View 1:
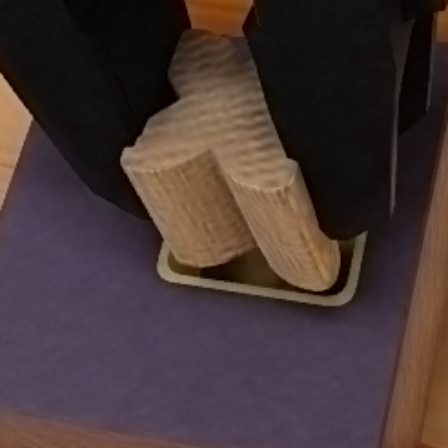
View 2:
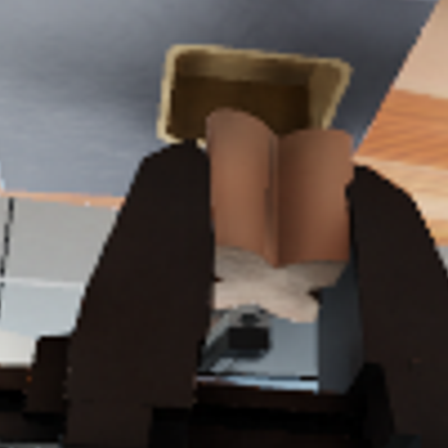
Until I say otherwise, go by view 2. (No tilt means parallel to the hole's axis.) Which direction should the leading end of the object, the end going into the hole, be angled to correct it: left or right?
left

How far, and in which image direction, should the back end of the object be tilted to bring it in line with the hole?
2.3° to the right

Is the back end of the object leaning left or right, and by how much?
Left, 2.3°

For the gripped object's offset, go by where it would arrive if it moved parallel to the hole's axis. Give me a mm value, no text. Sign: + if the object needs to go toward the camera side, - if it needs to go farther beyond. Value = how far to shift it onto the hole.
5.3

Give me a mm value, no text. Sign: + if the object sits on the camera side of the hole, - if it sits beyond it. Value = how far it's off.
-5.3

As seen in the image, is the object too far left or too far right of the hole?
Too far right

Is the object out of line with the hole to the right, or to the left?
right

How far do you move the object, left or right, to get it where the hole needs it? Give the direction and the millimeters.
2.7 mm left

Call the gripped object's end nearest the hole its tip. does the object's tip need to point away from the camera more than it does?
no

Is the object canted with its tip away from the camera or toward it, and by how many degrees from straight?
Tip away from the camera, 4.4°

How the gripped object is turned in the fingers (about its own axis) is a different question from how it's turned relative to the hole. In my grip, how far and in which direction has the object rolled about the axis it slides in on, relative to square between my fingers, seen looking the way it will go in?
3.1° clockwise

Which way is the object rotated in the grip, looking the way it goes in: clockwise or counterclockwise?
clockwise

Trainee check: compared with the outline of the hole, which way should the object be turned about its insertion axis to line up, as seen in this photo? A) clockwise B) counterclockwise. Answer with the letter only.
B

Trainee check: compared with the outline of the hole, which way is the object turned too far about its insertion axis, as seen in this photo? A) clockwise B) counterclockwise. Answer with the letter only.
A

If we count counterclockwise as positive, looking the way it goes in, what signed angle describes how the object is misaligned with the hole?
-4.6°
